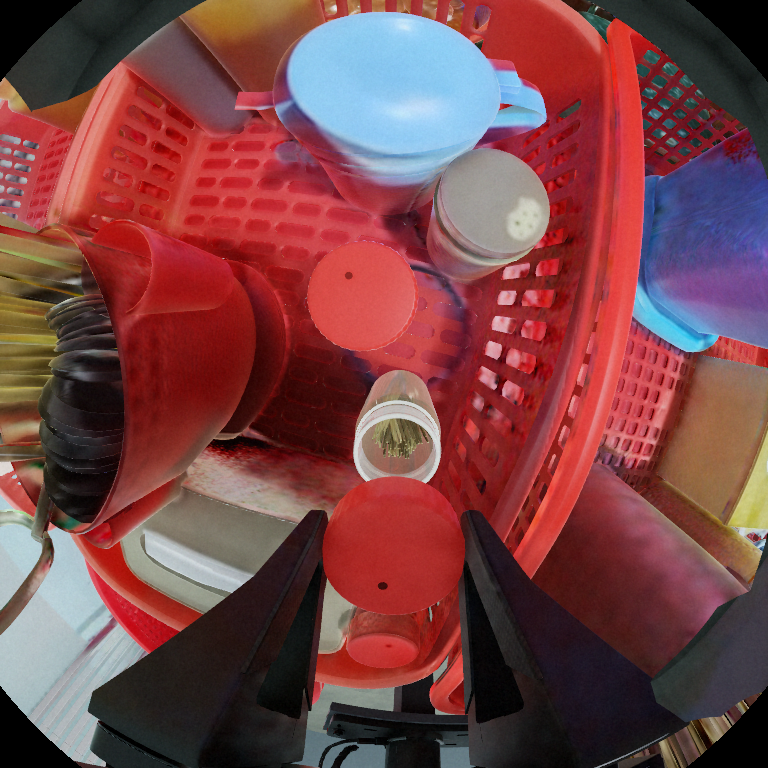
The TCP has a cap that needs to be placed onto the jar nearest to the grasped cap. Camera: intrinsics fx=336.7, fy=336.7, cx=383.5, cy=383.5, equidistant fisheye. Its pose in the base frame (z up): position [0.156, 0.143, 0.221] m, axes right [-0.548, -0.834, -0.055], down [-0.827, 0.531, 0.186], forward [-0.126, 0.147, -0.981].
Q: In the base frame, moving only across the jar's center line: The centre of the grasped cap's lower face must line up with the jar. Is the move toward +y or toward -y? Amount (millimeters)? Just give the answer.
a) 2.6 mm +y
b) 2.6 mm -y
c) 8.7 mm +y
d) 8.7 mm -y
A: d
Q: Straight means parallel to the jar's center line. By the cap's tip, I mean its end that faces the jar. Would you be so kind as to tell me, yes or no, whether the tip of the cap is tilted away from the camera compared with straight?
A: Yes
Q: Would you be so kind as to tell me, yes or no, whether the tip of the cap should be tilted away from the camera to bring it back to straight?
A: No
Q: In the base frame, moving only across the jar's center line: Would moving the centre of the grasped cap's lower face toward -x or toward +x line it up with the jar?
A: +x
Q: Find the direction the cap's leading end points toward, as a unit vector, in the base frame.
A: [-0.12, 0.10, -0.99]
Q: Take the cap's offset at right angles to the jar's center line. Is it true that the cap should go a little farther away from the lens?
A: No
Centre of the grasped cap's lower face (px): (393, 536)
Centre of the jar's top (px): (396, 455)
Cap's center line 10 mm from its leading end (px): (393, 551)
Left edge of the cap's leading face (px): (328, 532)
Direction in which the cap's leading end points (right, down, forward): [0.03, -0.03, 1.00]
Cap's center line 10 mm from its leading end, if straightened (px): (392, 556)
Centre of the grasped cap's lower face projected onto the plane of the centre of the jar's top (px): (396, 490)
